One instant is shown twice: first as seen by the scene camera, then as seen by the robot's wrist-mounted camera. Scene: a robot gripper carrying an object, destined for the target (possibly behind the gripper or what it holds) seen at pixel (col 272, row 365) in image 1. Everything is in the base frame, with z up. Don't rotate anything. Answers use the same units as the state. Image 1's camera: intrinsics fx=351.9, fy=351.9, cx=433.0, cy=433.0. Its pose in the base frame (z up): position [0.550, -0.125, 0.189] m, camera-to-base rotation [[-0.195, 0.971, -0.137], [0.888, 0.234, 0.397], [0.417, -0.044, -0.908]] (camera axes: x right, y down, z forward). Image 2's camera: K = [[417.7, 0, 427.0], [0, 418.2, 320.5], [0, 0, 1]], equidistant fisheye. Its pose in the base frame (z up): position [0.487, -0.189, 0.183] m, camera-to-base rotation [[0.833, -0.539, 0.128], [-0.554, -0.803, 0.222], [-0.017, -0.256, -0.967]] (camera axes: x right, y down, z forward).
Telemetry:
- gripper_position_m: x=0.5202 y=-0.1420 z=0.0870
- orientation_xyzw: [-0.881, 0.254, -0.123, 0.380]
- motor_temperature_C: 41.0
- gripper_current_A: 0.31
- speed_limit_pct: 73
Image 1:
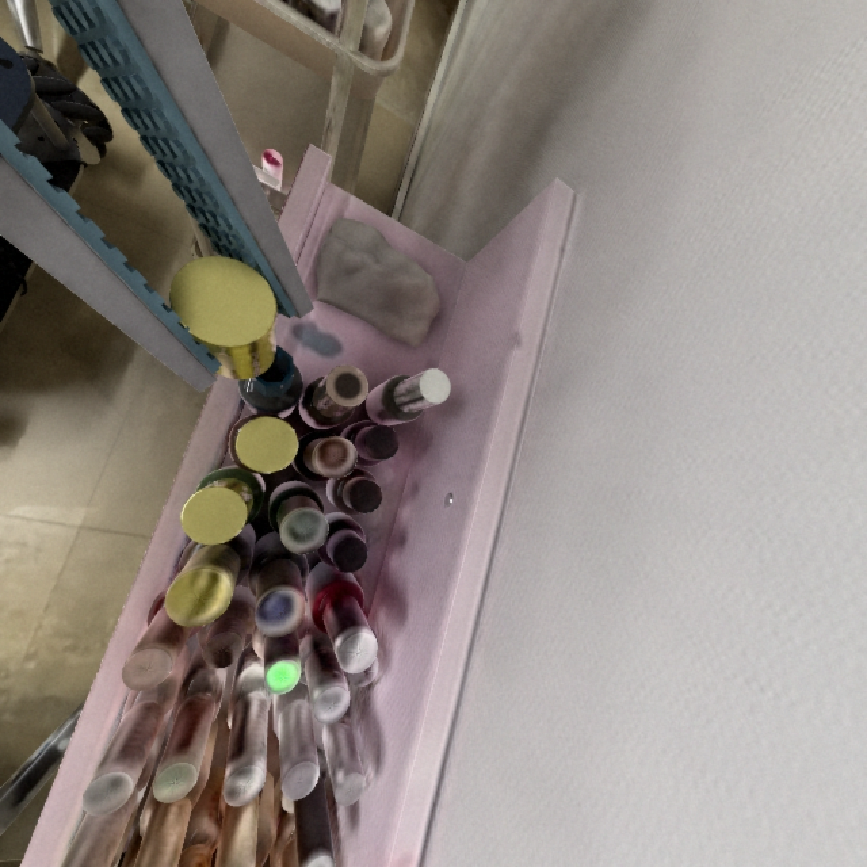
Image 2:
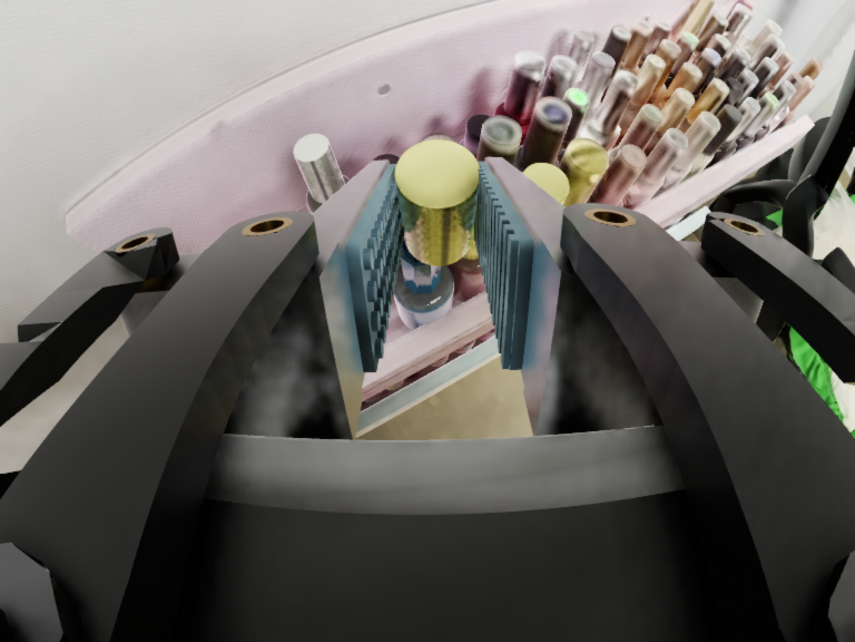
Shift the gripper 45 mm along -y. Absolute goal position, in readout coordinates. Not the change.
x=0.5202 y=-0.1870 z=0.0870

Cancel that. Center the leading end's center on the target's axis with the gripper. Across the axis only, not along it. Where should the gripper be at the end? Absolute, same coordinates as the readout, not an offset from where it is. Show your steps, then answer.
Now at x=0.5202 y=-0.1420 z=0.0870
Move by x=-0.0019 y=0.0092 z=0.0000
x: 0.5202 - 0.0019 = 0.5183
y: -0.1420 + 0.0092 = -0.1328
z: 0.0870 + 0.0000 = 0.0870
Answer: x=0.5183 y=-0.1328 z=0.0870
